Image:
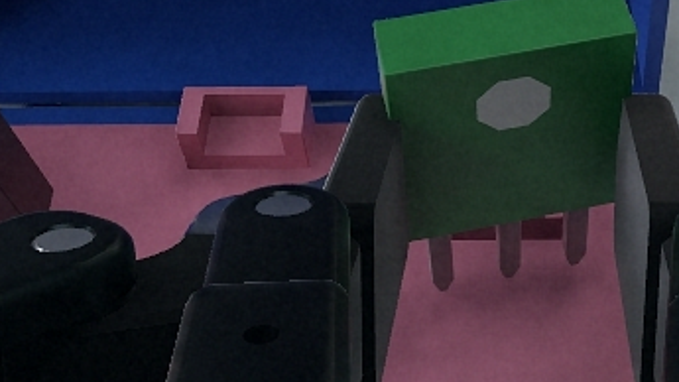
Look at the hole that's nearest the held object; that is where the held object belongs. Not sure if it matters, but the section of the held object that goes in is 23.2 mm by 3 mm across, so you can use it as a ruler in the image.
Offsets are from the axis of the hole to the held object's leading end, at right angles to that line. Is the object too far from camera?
No
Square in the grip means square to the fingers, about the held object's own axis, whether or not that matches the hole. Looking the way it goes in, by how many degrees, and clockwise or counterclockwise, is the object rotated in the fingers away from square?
It's rotated 14° counterclockwise away from square.
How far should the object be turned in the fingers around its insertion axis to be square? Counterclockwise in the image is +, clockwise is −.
-14°
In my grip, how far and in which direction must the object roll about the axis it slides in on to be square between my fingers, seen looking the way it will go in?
14° clockwise
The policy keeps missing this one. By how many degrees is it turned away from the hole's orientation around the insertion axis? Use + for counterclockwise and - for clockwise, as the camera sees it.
12°
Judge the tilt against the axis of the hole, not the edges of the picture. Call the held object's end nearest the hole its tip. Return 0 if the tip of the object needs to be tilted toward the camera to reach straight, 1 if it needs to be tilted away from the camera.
1
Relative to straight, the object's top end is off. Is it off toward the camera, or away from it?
away
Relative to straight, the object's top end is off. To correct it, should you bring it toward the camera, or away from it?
toward
